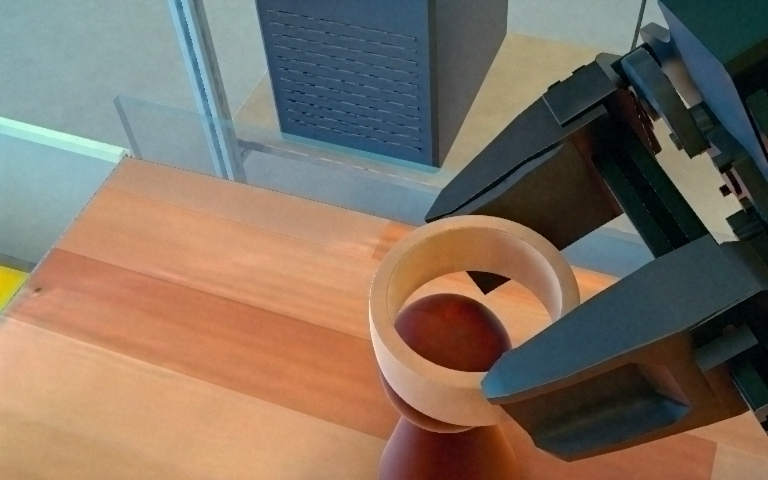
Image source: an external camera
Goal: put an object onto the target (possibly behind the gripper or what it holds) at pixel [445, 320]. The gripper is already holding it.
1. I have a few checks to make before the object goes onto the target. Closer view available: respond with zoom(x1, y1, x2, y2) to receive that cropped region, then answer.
zoom(340, 220, 600, 480)
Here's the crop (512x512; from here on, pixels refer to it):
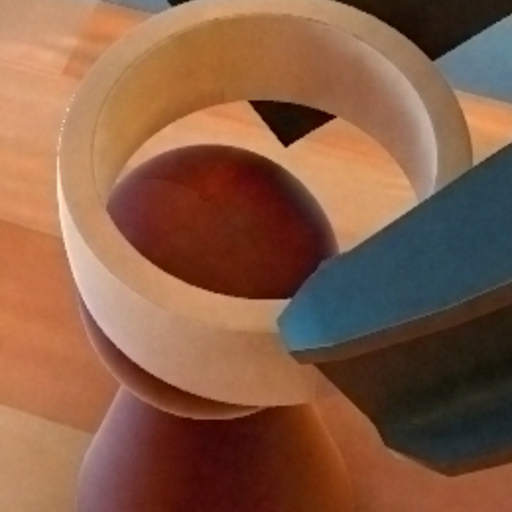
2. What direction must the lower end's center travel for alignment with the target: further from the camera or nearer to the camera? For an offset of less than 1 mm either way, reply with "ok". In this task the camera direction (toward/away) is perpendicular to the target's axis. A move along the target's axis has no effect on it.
further
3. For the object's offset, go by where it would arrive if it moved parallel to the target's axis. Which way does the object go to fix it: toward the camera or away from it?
Away from the camera, 6.7 mm.
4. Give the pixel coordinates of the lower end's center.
(262, 230)
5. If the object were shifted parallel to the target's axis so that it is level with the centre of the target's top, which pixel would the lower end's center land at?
(261, 249)
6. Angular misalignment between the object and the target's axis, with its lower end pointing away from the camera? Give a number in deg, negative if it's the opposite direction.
3
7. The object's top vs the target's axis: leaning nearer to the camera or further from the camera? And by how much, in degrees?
nearer, 3°
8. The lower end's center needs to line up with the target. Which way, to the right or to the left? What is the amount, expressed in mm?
left, 5.8 mm
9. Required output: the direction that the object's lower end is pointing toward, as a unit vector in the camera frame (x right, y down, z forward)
[0.07, 0.61, 0.79]
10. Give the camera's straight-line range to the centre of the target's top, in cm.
20.1 cm
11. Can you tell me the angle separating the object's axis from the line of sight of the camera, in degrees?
32°
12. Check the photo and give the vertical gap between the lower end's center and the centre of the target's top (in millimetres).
3.6 mm
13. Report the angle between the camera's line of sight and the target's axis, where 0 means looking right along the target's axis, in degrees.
36°
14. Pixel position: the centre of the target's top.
(207, 197)
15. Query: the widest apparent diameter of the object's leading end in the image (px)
391 px
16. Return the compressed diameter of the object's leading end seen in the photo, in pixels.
332 px
